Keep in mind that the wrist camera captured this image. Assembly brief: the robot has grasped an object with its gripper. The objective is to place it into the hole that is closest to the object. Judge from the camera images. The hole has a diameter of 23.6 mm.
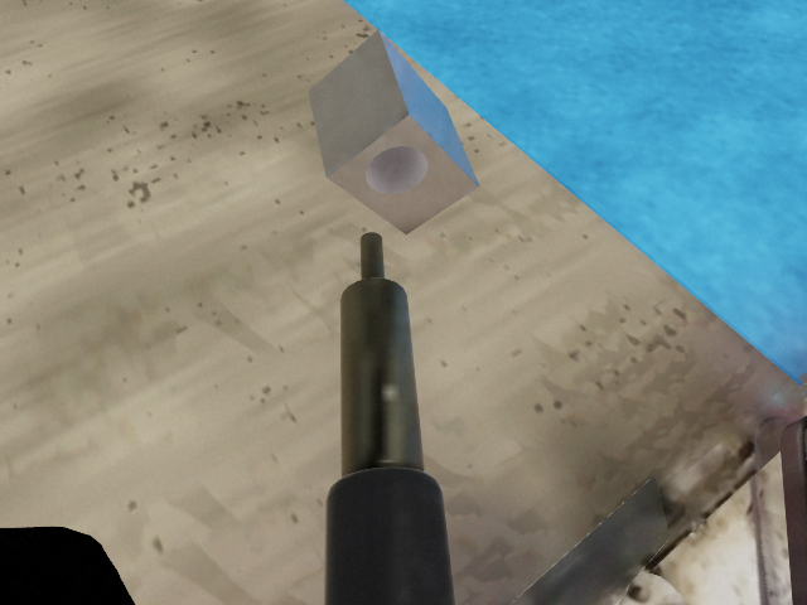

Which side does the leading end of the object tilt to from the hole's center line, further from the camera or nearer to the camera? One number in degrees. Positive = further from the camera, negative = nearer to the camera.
5
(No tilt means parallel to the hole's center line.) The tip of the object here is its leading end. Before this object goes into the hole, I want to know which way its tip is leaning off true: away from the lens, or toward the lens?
Away from the lens
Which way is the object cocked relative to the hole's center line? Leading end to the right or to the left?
Right
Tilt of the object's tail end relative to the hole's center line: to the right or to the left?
Left
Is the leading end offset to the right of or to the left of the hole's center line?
Left
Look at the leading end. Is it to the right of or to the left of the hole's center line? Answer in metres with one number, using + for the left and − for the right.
0.0159
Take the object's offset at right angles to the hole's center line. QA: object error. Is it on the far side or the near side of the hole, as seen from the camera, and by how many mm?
Far side, 3.1 mm
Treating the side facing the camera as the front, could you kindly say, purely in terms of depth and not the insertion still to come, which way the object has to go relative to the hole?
Toward the front
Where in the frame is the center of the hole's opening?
(397, 171)
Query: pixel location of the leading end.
(371, 239)
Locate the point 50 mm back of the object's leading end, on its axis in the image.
(377, 362)
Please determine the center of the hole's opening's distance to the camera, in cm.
20.5 cm
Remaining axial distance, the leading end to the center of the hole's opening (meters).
0.0253 m
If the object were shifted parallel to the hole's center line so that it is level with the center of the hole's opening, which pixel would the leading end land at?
(358, 188)
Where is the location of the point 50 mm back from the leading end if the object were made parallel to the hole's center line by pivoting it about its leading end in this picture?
(402, 363)
